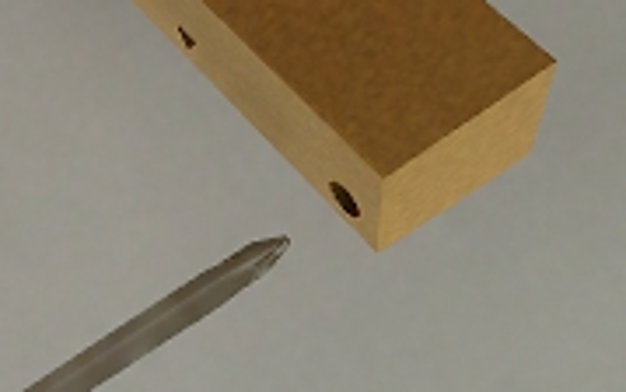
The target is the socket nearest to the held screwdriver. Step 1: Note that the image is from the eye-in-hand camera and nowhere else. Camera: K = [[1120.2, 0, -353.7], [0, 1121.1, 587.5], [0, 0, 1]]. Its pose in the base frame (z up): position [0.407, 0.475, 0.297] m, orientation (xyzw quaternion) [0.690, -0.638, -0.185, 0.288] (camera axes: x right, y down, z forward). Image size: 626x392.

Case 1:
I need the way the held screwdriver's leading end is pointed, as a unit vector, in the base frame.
[0.64, -0.76, -0.11]
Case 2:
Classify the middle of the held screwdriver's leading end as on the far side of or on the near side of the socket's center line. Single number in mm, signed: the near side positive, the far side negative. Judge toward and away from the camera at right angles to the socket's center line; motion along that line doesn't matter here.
0.6
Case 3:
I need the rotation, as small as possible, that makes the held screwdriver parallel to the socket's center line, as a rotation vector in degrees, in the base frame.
[-4, -5, 6]
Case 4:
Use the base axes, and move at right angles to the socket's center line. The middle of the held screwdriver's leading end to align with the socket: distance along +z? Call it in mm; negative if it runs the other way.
-0.5
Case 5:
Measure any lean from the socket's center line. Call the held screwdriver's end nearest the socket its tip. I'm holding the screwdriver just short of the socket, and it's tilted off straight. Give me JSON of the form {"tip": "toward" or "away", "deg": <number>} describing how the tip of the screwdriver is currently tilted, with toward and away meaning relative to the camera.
{"tip": "away", "deg": 9}
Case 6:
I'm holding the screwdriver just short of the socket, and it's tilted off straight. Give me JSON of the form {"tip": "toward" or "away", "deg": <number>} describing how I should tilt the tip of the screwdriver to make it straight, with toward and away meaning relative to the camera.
{"tip": "toward", "deg": 9}
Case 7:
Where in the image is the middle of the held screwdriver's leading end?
(287, 239)
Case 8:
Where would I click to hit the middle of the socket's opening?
(344, 199)
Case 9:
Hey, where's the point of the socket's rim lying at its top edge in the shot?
(330, 181)
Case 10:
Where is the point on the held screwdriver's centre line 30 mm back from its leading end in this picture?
(125, 345)
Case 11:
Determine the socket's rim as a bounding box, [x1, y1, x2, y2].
[329, 180, 359, 218]
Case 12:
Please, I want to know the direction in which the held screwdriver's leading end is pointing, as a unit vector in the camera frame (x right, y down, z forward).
[0.81, -0.55, -0.19]
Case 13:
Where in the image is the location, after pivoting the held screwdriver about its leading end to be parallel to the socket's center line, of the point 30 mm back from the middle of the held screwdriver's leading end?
(123, 350)
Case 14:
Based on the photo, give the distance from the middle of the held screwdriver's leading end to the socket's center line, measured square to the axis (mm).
0.6 mm
